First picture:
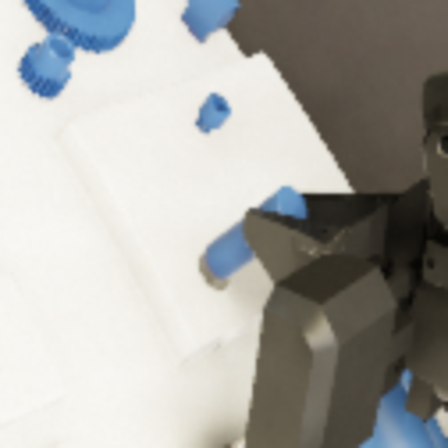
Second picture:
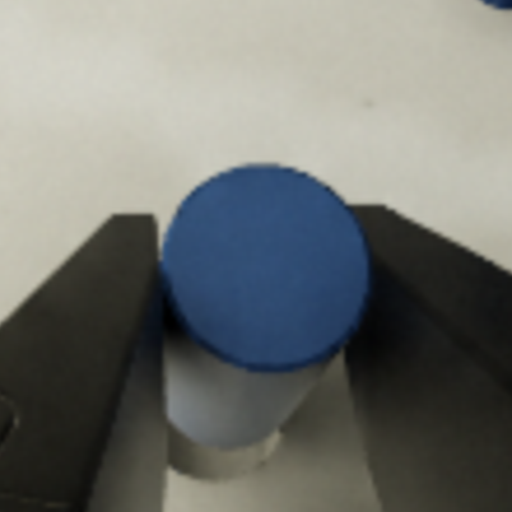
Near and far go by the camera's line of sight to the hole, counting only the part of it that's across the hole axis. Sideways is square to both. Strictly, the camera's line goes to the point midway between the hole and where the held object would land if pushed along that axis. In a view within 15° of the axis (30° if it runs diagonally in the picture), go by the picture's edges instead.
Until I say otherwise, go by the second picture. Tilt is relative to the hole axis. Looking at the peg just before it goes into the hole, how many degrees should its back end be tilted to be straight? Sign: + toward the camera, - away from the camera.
-8.3°
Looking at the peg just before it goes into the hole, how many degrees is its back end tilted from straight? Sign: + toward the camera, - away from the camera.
+8.3°
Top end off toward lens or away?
toward
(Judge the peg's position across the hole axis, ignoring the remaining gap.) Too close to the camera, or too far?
Too far.
